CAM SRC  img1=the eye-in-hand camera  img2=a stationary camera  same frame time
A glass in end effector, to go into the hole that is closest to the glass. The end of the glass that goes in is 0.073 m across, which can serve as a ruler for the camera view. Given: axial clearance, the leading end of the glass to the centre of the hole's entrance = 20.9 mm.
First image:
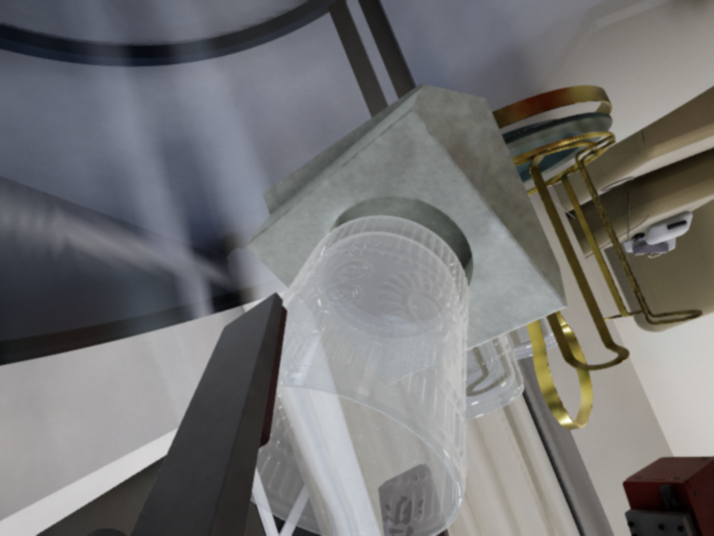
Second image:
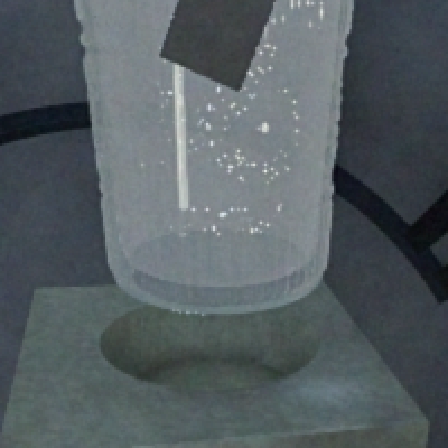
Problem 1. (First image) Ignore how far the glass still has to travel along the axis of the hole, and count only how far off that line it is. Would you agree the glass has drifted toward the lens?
Yes

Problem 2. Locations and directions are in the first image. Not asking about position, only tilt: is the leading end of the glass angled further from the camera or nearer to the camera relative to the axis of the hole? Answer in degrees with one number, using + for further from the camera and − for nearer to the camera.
-1
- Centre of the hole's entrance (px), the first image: [396, 264]
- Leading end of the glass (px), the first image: [388, 280]
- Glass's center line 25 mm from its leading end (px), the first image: [376, 316]
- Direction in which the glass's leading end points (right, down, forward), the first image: [0.24, -0.56, 0.79]
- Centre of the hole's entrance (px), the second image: [212, 337]
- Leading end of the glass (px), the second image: [220, 275]
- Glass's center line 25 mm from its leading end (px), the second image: [219, 203]
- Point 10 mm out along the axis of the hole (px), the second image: [212, 310]
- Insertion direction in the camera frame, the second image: [-0.07, 0.92, 0.38]
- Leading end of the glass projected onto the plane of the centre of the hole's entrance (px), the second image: [219, 332]
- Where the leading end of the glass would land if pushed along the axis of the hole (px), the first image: [396, 256]

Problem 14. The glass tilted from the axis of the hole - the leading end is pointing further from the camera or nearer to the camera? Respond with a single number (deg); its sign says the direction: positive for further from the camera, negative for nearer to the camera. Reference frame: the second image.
1

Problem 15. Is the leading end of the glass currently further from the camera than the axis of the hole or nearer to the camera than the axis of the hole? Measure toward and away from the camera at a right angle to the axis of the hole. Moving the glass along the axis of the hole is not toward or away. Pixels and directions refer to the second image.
Further

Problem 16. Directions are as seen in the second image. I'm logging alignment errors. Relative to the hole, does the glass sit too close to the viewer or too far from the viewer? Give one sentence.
It sits too far from the viewer.
